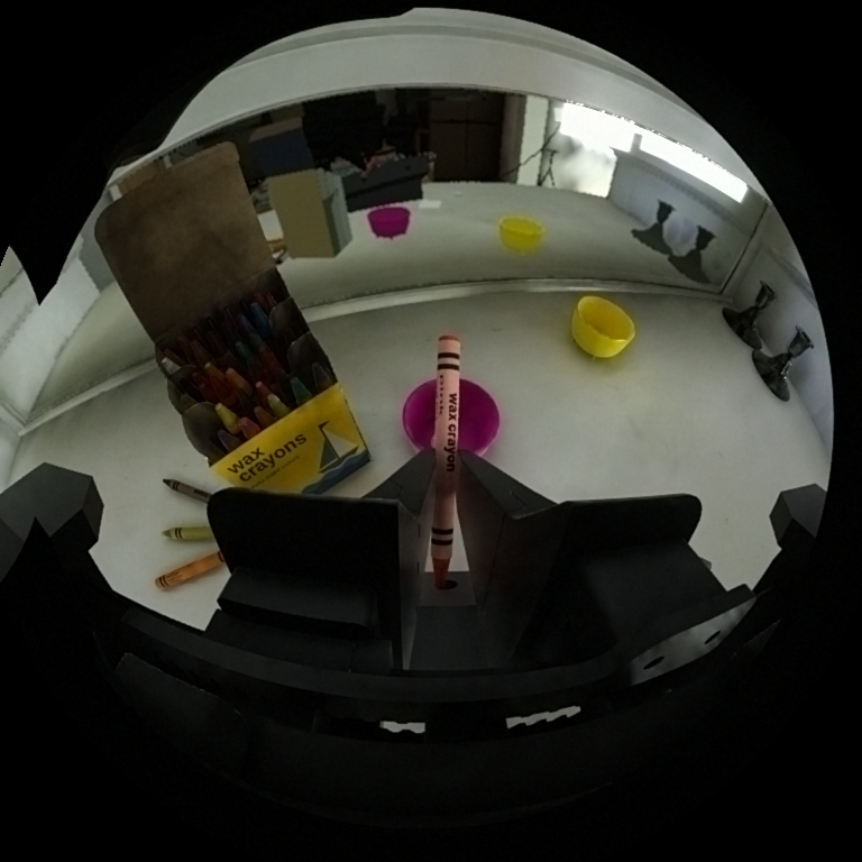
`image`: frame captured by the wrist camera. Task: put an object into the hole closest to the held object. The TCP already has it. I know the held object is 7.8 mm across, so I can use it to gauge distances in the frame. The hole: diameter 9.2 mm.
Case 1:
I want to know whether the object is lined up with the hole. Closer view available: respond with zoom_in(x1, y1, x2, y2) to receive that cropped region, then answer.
zoom_in(360, 510, 480, 630)
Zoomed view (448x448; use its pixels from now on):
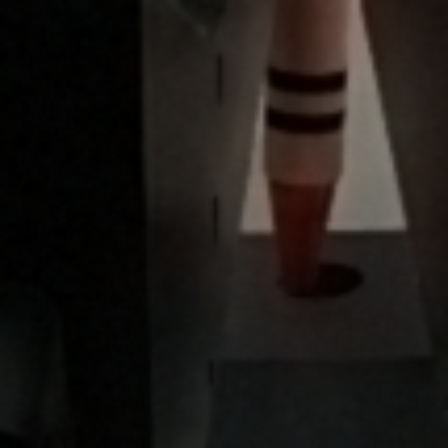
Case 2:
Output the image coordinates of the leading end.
[296, 290]
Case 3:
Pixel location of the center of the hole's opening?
[320, 280]
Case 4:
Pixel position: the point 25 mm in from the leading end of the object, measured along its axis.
[307, 57]
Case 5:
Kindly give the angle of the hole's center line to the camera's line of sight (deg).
65°
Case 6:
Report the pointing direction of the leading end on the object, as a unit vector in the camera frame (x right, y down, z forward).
[-0.04, 1.00, -0.03]
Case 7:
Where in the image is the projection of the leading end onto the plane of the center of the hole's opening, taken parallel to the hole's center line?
[297, 301]
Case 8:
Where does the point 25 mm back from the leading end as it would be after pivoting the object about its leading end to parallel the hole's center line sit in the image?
[283, 56]
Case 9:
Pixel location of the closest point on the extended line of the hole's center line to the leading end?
[319, 269]
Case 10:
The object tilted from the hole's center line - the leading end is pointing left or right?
left
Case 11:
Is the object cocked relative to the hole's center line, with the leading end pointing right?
no
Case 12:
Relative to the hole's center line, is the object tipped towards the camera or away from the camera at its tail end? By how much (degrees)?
towards, 1°
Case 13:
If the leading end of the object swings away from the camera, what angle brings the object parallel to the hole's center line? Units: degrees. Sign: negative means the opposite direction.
-1
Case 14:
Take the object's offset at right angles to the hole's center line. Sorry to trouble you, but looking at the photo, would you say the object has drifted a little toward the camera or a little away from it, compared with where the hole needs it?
toward
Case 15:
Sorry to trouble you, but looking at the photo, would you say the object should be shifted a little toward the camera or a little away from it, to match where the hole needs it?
away
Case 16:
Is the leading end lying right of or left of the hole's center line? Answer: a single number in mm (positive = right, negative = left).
-2.4
